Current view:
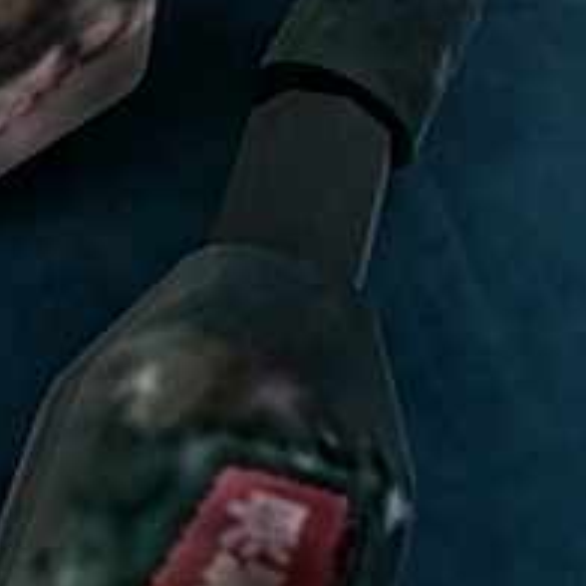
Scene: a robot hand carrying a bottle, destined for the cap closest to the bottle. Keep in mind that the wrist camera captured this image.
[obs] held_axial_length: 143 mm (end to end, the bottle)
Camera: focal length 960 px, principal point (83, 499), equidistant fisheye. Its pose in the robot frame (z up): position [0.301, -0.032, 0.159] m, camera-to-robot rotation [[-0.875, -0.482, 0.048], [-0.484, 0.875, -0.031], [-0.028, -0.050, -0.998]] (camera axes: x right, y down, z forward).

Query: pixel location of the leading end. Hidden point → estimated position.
(321, 137)

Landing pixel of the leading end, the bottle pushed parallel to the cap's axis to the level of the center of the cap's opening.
(335, 111)

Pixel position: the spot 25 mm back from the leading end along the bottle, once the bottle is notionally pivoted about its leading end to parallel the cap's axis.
(248, 273)

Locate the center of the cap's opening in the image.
(331, 119)

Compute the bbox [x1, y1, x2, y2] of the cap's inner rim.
[261, 68, 403, 166]

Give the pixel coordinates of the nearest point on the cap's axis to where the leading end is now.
(318, 144)

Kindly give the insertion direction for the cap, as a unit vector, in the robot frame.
[0.00, -1.00, 0.00]

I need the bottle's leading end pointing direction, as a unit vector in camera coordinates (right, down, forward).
[0.32, -0.92, 0.21]

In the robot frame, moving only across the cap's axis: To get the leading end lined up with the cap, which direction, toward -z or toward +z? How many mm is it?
2.7 mm -z

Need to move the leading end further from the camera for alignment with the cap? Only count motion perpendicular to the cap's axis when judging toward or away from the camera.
yes

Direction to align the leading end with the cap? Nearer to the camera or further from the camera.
further

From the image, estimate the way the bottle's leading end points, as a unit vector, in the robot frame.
[0.17, -0.97, -0.17]

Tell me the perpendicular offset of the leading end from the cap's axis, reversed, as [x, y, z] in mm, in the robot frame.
[0.0, 0.0, -2.7]

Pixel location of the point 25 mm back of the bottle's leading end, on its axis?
(282, 275)

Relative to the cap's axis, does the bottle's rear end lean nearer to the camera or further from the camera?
nearer

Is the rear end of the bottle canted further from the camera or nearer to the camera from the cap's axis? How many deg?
10° nearer

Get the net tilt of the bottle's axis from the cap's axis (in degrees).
14
